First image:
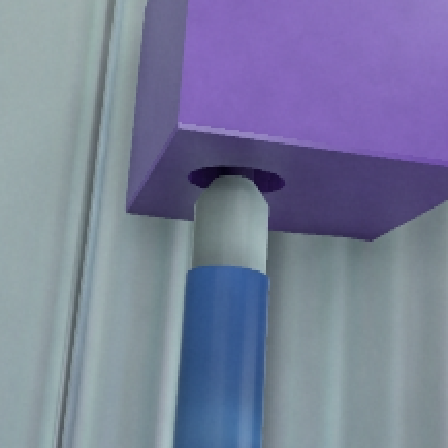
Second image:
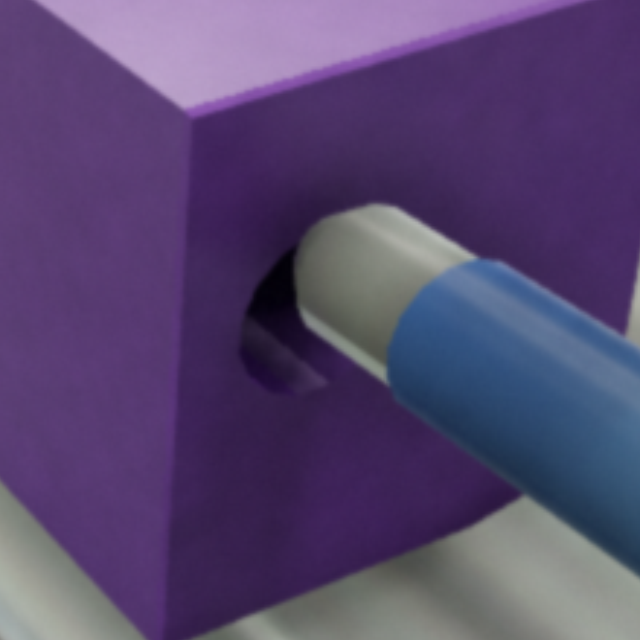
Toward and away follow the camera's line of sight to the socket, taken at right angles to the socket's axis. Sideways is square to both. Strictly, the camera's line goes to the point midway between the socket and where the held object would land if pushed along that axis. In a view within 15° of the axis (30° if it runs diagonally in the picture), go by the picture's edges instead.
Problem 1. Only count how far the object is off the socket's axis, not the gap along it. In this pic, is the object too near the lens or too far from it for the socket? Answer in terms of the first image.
Too near
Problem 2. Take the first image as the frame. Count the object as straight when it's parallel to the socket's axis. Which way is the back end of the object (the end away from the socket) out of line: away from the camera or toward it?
Toward it
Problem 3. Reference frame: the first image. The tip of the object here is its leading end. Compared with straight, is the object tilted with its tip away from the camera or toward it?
It's tilted with its tip away from the camera.
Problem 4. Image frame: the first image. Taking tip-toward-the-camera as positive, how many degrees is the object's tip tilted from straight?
-4 degrees
